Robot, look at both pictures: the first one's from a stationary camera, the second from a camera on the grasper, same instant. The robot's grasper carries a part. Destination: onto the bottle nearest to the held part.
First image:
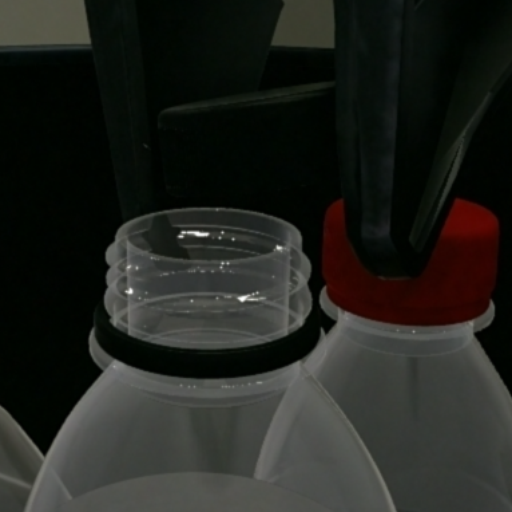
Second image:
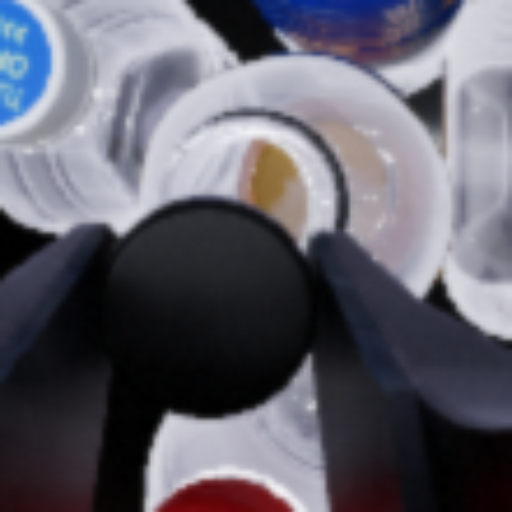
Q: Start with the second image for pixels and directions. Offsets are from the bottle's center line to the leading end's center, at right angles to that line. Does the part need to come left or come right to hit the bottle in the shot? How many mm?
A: Right, 3 mm

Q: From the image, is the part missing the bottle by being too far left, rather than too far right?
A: Yes

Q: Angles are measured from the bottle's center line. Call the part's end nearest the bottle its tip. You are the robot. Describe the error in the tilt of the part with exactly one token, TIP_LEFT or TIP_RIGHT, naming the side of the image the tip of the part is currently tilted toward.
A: TIP_LEFT

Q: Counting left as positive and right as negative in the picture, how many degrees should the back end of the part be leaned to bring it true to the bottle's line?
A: 12°

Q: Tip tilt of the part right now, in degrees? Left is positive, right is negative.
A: +12°

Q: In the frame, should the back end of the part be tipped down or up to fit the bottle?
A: up

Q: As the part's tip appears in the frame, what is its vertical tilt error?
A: Tip tilted up

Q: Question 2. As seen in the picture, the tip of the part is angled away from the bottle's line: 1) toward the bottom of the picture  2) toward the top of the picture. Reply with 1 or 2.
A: 2

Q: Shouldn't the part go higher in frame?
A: Yes

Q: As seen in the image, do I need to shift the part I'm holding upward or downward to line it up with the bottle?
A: upward

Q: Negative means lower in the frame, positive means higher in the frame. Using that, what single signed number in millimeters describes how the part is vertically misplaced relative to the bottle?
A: -13 mm
